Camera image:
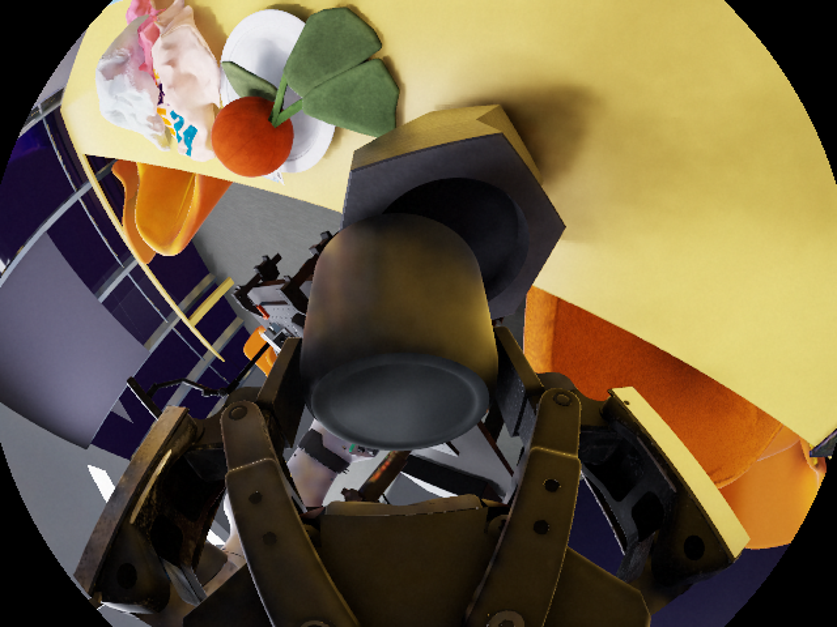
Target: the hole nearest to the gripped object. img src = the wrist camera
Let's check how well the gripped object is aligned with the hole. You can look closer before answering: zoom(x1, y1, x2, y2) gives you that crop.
zoom(180, 140, 570, 530)
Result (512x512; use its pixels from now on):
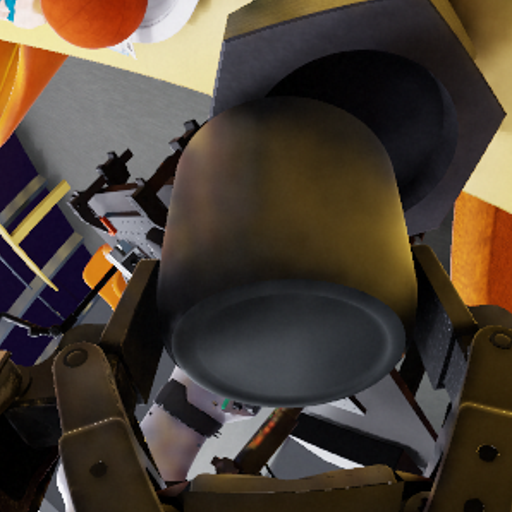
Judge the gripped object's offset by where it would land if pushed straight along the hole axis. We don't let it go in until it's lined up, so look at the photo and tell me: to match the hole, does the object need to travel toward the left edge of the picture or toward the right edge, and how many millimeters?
Toward the right edge, 29.9 mm
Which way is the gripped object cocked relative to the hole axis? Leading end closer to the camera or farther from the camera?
farther
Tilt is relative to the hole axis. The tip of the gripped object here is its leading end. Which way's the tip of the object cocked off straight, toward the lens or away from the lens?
Away
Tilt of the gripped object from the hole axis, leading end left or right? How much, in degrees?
2 degrees right
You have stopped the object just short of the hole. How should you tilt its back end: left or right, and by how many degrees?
Right, 2°
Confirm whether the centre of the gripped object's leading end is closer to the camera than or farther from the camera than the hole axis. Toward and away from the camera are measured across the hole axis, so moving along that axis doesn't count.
farther
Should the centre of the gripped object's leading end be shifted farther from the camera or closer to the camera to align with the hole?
closer
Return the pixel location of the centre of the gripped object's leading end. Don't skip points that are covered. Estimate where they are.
(285, 198)
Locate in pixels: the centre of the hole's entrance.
(357, 152)
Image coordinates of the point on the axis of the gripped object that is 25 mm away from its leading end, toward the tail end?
(287, 242)
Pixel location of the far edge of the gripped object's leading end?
(311, 274)
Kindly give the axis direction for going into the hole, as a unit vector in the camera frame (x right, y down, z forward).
[-0.14, -0.69, 0.71]
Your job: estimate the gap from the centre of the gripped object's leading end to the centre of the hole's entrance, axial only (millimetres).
8.2
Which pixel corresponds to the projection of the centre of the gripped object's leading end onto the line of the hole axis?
(362, 165)
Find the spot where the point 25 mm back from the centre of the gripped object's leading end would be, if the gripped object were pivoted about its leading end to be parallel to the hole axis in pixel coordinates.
(292, 248)
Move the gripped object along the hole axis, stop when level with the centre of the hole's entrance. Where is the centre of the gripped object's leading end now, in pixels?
(283, 185)
